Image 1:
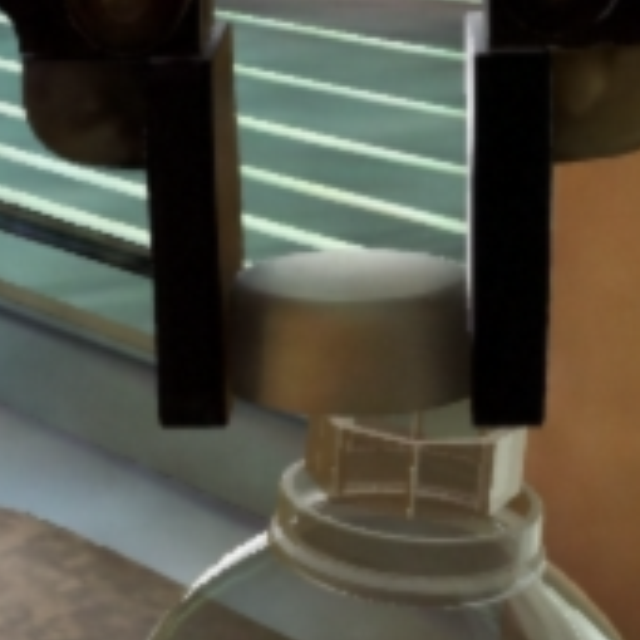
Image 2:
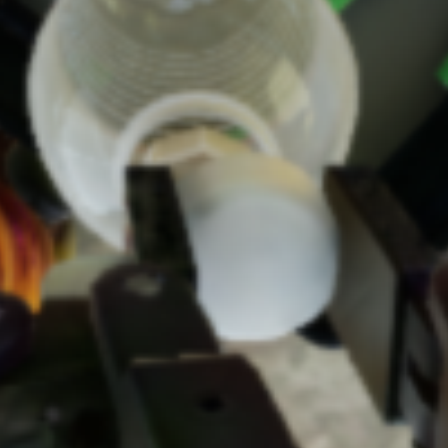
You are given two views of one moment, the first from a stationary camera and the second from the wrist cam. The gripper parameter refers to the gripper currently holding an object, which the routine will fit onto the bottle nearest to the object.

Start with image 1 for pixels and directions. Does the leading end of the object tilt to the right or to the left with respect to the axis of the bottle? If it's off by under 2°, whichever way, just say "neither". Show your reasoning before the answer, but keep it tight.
Leading end at (354, 378)
10 mm back along its center line: (352, 283)
If it were straight, that would be at (362, 284)
The difference has a component of 9.4 px to the left
At about 10.03 px/mm, that's 9.4 / 10.03 = 0.9 mm
Its tail end leans asin(0.9 / 10) = 5° that way, so its leading end points to the right
So: Right
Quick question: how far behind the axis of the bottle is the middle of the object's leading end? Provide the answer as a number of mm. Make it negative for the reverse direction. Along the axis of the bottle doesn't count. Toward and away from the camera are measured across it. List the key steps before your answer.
Image 1: leading end at (354, 378), bottle at (418, 408)
Image 2: leading end at (242, 231), bottle at (200, 209)
Let g be the gap along the axis, d the offset away from image 1's camera, and s the offset to the right in image 1
s ≈ -6.6 mm
In image 1 it looks 2.4 mm out along the axis: 0.95 g + 0.32 d + 0.01 s = 2.4
In image 2 it looks 3.8 mm out along the axis: 0.43 g + 0.9 d - 0.11 s = 3.8
Solving: g = 1.7 mm, d = 2.6 mm
So: 2.6
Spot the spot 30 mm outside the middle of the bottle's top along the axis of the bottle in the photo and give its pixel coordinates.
(444, 115)
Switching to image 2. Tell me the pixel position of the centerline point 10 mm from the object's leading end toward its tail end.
(254, 264)
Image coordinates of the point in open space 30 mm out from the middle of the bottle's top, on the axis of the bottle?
(208, 310)
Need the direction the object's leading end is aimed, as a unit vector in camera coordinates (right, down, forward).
[-0.01, -0.33, 0.95]
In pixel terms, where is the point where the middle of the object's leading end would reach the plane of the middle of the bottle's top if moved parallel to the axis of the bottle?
(242, 226)
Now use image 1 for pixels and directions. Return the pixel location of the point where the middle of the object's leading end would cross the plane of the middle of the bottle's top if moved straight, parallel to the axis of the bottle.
(353, 394)
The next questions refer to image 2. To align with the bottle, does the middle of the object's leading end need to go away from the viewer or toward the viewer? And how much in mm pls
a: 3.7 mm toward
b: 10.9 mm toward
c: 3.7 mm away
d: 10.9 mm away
a
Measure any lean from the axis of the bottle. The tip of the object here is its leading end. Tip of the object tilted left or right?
Left
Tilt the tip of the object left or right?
Right
